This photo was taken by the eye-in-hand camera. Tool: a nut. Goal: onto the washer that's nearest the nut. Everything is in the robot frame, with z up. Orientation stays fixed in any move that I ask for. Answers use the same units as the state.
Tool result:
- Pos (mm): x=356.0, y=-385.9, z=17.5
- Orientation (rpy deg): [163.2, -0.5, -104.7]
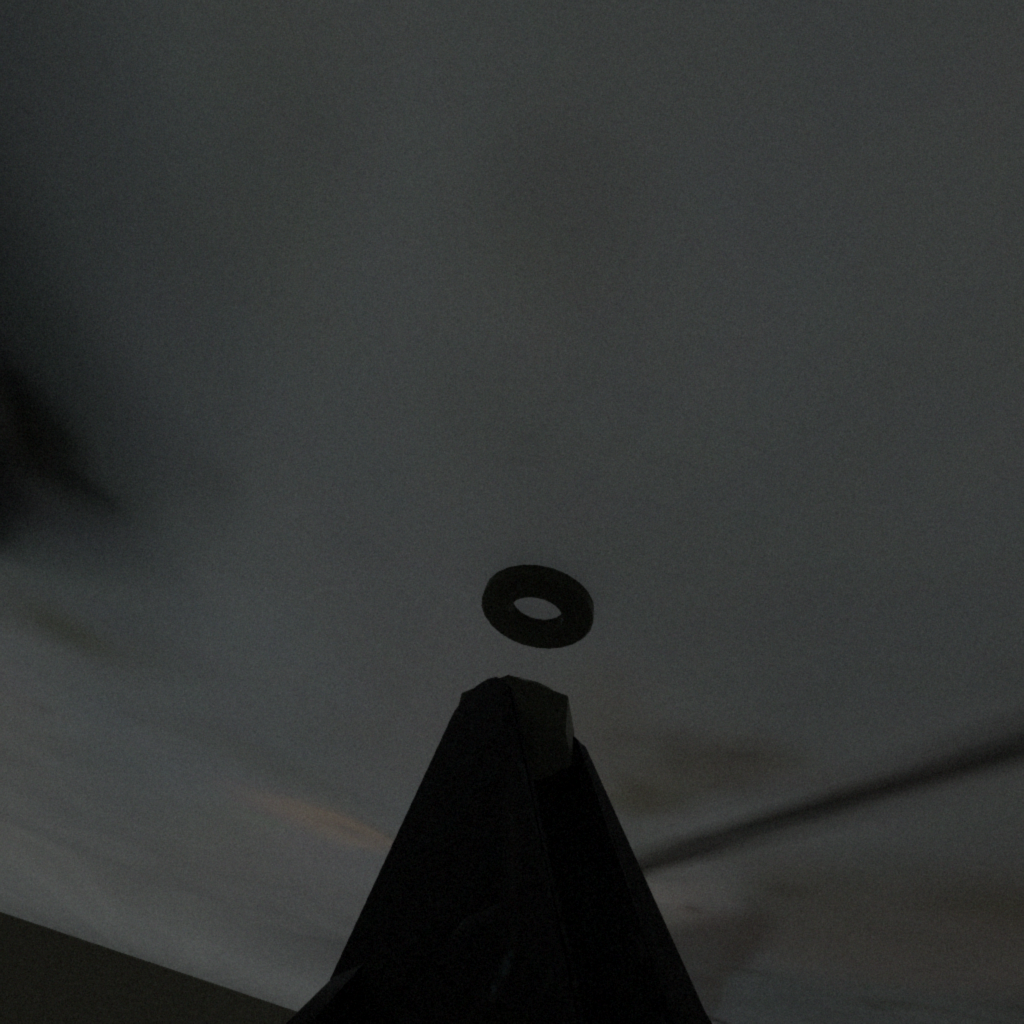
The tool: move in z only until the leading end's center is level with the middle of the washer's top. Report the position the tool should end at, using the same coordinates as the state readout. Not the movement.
x=356.0, y=-385.9, z=3.2
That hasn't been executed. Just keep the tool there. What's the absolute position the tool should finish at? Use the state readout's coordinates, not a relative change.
x=356.0, y=-385.9, z=17.5
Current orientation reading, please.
[163.2, -0.5, -104.7]
